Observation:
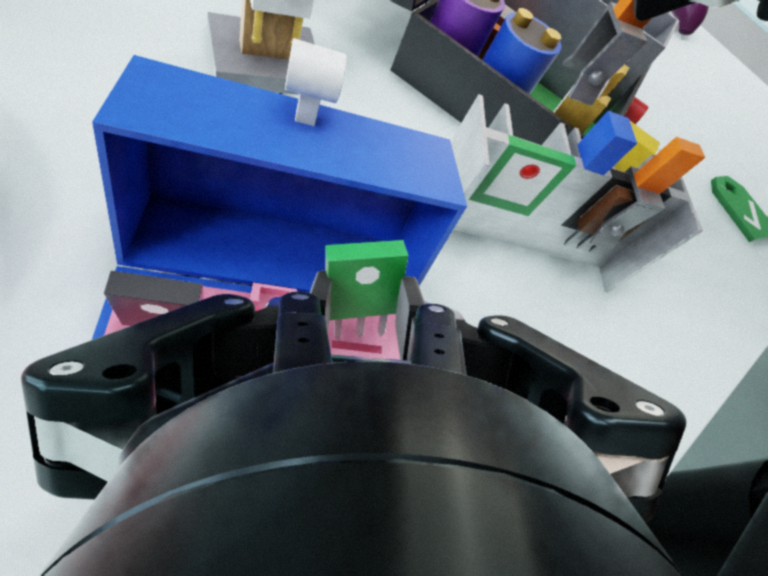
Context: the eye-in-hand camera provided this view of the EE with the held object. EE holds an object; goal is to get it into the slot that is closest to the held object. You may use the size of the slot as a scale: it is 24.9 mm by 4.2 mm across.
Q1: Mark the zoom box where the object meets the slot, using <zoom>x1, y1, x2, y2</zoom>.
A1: <zoom>280, 200, 480, 400</zoom>
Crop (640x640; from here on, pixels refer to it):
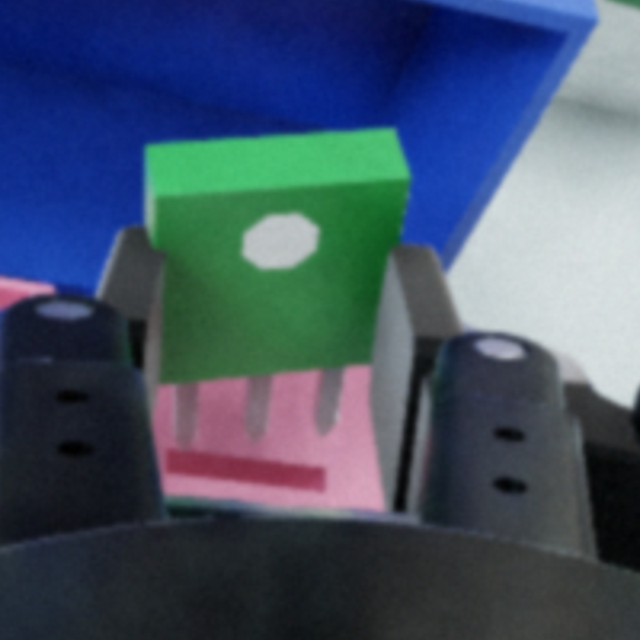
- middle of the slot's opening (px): [247, 470]
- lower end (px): [253, 441]
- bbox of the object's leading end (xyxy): [177, 427, 329, 454]
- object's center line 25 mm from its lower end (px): [264, 325]
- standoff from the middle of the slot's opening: 11.0 mm
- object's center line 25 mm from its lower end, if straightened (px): [306, 366]
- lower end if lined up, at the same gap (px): [267, 442]
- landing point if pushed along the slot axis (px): [233, 469]

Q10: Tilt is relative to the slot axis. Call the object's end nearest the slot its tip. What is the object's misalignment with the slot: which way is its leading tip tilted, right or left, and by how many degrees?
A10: Right, 13 degrees

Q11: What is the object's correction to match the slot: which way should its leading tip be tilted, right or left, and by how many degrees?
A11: Left, 13 degrees

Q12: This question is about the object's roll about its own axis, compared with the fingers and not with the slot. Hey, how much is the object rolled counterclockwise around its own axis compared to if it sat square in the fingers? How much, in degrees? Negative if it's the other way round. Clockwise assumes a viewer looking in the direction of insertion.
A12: +13

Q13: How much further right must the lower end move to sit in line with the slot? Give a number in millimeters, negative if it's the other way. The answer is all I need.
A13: +2.1

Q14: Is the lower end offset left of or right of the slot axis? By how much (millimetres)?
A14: 2.1 mm left

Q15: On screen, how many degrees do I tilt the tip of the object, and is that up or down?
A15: 13°, up

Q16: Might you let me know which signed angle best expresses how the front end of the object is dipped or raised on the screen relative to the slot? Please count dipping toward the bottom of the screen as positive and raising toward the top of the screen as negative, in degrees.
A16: +13°

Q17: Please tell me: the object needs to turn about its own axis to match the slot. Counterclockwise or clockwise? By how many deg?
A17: 9° clockwise

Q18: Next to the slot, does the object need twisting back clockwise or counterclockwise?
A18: clockwise
